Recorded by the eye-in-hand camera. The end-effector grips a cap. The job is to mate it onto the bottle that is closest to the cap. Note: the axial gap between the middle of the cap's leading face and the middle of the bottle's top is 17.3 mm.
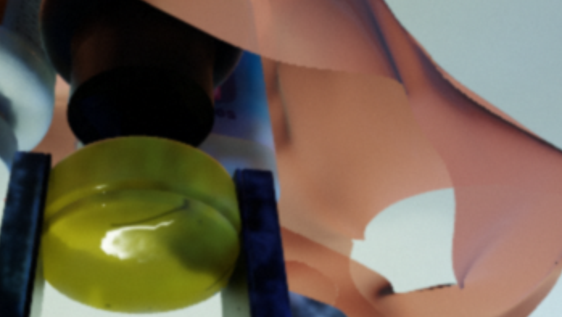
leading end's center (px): x=138, y=204
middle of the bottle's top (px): x=140, y=118
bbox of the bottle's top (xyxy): [67, 65, 214, 163]
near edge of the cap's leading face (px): x=140, y=136
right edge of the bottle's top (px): x=215, y=121
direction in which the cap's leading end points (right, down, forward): [0.02, -0.73, 0.68]
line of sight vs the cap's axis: 52°
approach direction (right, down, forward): [0.04, -0.79, 0.61]
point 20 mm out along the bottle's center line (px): x=137, y=196
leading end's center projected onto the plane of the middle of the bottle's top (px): x=140, y=139
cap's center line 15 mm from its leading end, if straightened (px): x=136, y=270

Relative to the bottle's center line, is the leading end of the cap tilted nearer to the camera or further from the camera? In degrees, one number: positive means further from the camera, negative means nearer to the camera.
5

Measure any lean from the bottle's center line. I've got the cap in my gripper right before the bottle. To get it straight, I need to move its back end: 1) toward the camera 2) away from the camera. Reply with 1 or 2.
2

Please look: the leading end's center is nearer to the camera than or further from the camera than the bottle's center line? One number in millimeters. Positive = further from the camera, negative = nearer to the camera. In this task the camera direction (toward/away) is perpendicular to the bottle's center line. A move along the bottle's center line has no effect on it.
6.8

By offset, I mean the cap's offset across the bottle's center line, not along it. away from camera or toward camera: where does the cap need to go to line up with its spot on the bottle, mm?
toward camera, 6.8 mm
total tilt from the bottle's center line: 5°
